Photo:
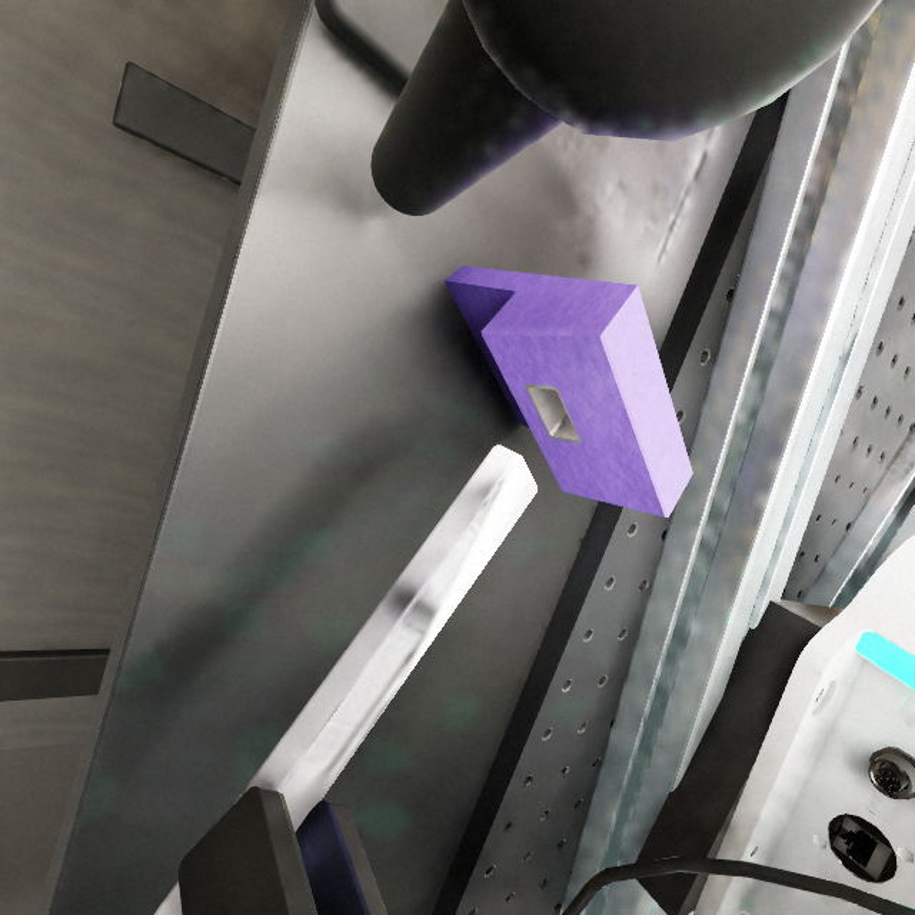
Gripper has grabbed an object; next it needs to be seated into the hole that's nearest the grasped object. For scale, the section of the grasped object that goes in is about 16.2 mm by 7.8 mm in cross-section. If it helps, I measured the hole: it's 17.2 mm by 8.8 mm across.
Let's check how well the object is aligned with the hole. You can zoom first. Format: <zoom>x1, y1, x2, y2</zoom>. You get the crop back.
<zoom>270, 210, 690, 630</zoom>
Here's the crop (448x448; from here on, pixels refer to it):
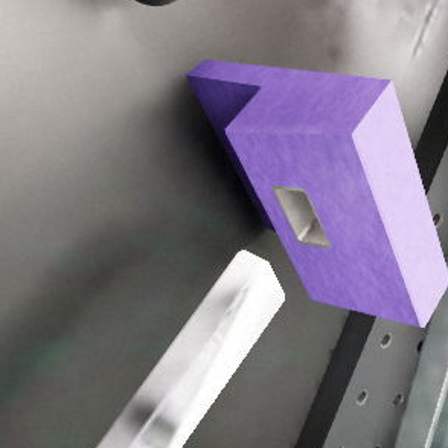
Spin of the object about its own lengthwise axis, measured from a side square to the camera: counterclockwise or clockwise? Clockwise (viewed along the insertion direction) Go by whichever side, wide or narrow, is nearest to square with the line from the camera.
counterclockwise
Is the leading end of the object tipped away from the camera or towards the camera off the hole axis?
towards
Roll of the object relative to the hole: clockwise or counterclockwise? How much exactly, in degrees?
11.2 deg clockwise
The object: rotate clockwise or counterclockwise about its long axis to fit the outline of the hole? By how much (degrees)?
11.2 deg counterclockwise
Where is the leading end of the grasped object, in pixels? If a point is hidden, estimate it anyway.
[266, 270]
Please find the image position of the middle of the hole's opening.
[301, 217]
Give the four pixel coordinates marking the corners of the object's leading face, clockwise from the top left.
[240, 245], [268, 259], [290, 292], [263, 279]
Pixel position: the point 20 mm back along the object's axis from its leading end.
[213, 343]
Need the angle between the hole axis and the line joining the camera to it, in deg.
57.5
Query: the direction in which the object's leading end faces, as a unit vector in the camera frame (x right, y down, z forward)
[0.59, -0.79, 0.19]
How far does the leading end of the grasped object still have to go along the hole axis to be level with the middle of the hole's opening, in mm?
16 mm
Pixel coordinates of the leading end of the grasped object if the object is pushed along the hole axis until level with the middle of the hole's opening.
[303, 219]
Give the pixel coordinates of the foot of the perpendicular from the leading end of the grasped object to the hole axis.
[264, 268]
